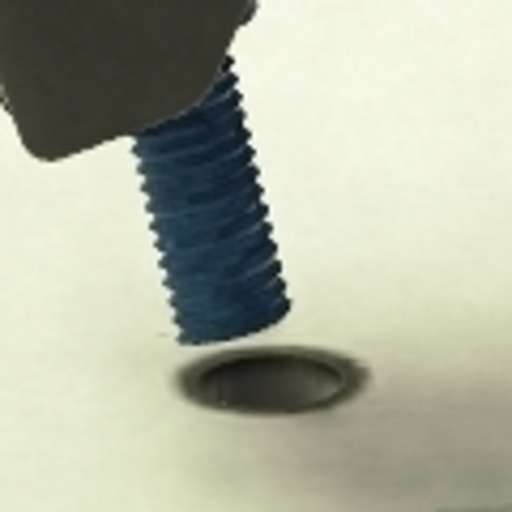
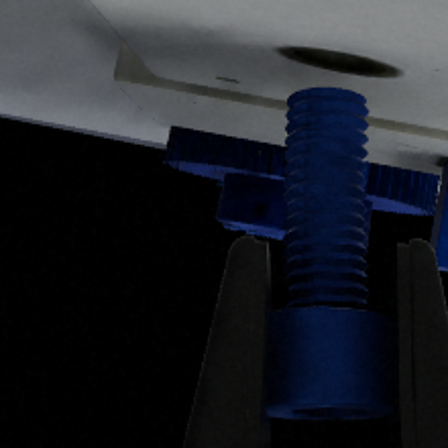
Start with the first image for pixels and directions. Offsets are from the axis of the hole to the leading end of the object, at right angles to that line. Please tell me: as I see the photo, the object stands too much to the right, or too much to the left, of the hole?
Too much to the left

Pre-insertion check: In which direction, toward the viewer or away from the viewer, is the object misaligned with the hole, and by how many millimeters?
Toward the viewer, 1 mm

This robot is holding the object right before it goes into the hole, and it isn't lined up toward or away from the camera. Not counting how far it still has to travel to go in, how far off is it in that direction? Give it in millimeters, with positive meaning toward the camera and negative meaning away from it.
+1 mm

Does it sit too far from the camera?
No.

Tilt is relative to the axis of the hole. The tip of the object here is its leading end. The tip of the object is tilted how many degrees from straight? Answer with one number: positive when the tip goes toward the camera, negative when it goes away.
+9°

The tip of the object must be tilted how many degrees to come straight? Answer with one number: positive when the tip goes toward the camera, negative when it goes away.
-9°

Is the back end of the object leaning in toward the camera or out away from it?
away

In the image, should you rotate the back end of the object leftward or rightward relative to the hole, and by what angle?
Rightward, 12°
